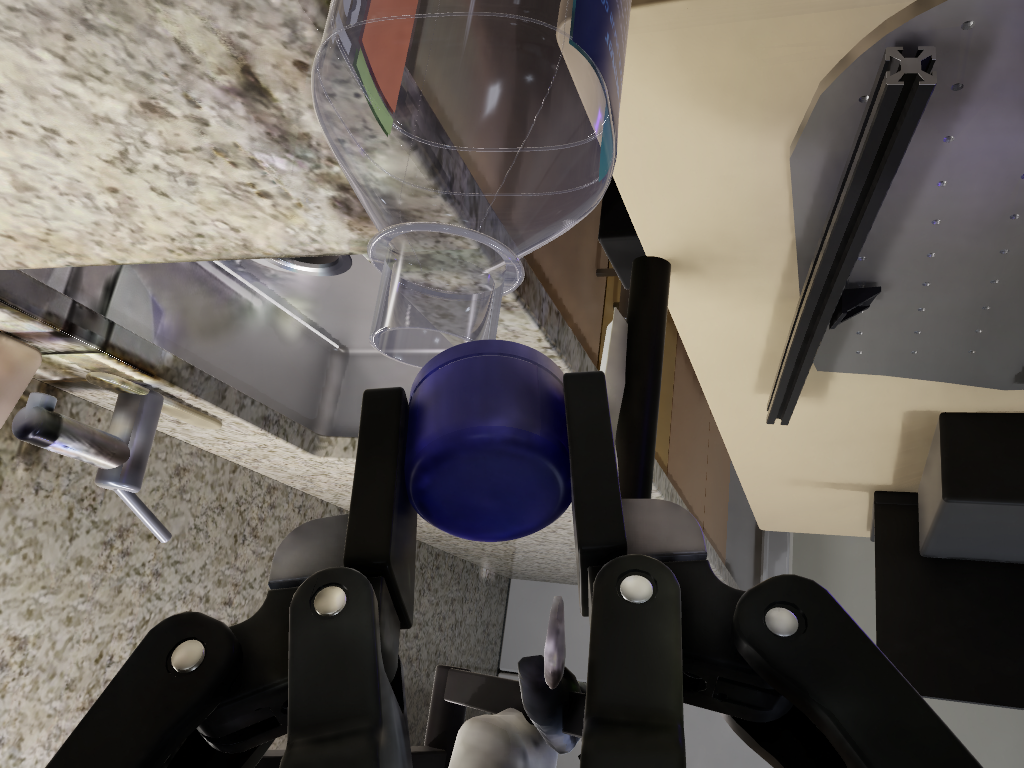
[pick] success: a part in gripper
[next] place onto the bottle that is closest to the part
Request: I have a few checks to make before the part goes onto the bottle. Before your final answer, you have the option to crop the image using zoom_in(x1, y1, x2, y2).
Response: zoom_in(360, 230, 810, 680)
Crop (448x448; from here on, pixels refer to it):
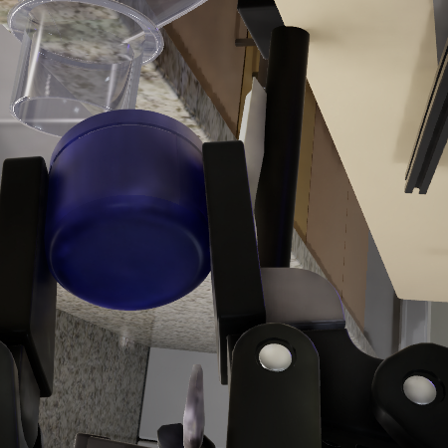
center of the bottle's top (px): [70, 119]

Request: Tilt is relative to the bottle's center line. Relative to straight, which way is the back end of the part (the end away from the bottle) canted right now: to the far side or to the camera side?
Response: Camera side
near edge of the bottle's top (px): [71, 96]

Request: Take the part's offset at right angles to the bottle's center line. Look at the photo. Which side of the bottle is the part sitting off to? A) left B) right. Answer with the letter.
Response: B
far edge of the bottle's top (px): [69, 139]
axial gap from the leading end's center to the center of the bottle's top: 11 mm

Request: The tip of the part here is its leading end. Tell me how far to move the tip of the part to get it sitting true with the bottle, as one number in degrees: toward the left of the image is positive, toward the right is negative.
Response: -4.4°

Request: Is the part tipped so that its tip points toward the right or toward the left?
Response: Its tip points toward the left.
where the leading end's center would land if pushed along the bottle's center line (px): [138, 117]
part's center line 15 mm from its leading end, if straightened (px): [119, 247]

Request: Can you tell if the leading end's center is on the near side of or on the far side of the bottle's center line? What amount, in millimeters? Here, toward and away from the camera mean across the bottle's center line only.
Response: near side, 8 mm
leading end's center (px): [130, 171]
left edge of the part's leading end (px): [49, 162]
